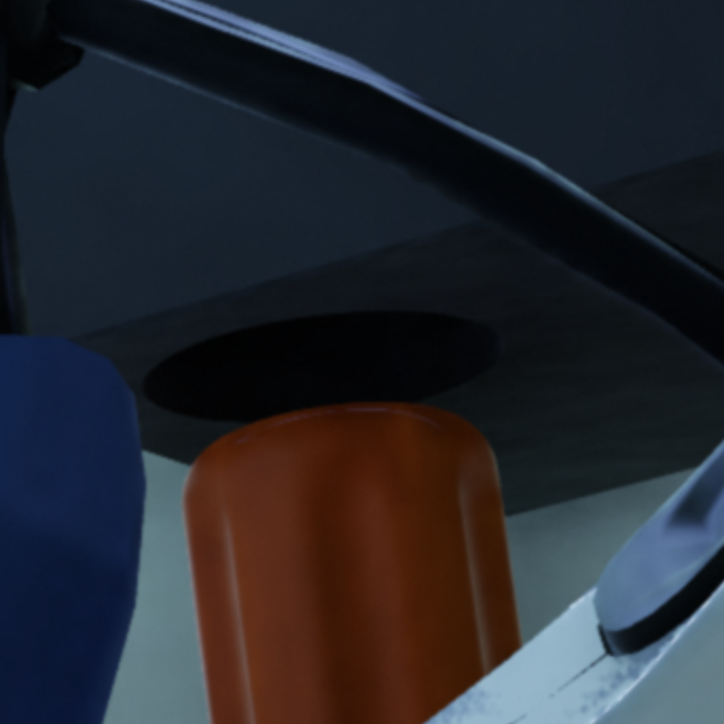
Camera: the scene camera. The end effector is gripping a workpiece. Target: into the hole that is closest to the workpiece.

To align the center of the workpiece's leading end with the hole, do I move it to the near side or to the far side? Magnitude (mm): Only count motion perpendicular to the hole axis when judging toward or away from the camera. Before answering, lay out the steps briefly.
Leading end at (332, 438), hole at (323, 368)
Gap along the axis ≈ 6.9 mm
Pushed straight in, it lands at (323, 369)
Its miss has a component of 1.4 px to the far side
Scale that way ≈ 2.95 px/mm
Offset = 1.4 / 2.95 = 0.5 mm
Answer: Near side, 0.5 mm
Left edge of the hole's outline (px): (142, 390)
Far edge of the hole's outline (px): (329, 418)
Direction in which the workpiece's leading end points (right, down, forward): [-0.11, -0.93, 0.35]
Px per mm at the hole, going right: 10.4
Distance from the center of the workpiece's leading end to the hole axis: 0.5 mm
